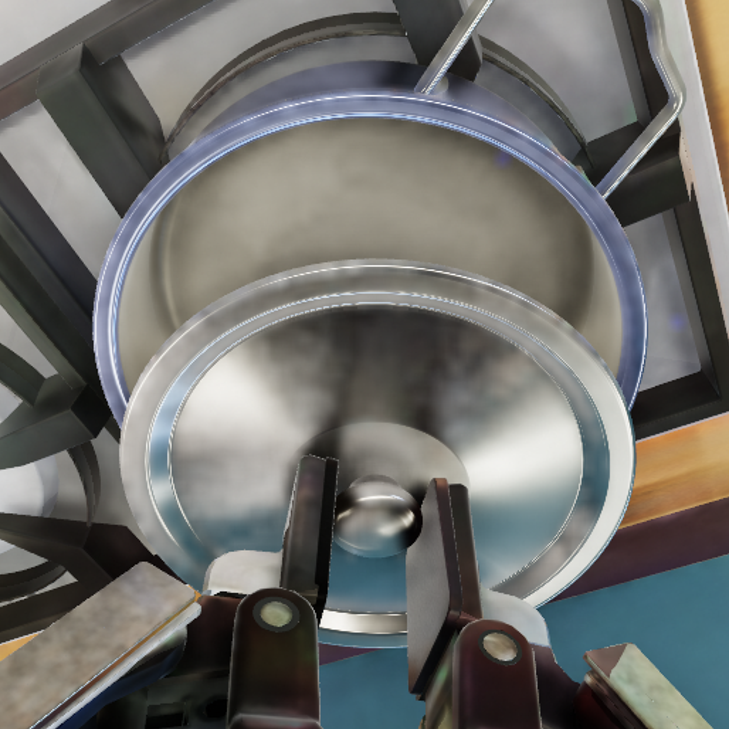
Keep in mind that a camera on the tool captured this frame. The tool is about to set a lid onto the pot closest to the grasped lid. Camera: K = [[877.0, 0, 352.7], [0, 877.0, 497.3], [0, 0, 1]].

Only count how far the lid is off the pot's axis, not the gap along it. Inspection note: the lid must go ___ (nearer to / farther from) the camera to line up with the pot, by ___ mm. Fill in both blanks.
Nearer to, 24 mm
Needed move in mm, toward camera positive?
24 mm
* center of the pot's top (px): (367, 379)
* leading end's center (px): (375, 480)
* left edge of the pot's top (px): (95, 373)
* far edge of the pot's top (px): (363, 565)
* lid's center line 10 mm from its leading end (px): (374, 516)
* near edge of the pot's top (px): (373, 92)
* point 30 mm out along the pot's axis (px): (364, 492)
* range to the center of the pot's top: 16.0 cm
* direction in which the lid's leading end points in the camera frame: [0.03, -0.69, 0.73]
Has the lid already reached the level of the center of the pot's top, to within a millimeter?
yes
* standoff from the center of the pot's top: 1 mm
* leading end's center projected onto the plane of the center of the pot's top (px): (375, 478)
